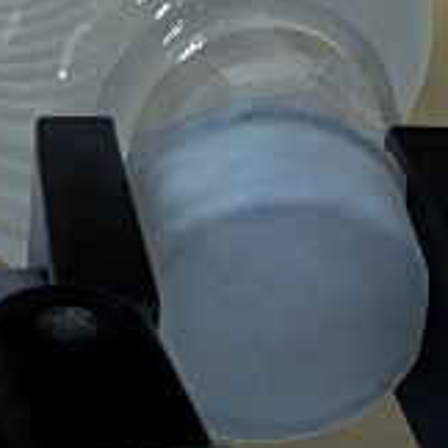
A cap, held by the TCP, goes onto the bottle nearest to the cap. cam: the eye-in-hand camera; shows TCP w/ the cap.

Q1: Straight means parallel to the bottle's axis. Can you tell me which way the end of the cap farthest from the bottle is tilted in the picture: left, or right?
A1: Left

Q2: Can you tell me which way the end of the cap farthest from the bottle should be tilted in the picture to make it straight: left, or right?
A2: Right

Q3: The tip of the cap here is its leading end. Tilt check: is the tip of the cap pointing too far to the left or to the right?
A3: right

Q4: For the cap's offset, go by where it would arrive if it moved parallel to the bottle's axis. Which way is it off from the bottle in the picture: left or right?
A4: Left

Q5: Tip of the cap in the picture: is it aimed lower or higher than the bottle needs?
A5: higher

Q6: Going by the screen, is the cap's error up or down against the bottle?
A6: The error is down on the screen.
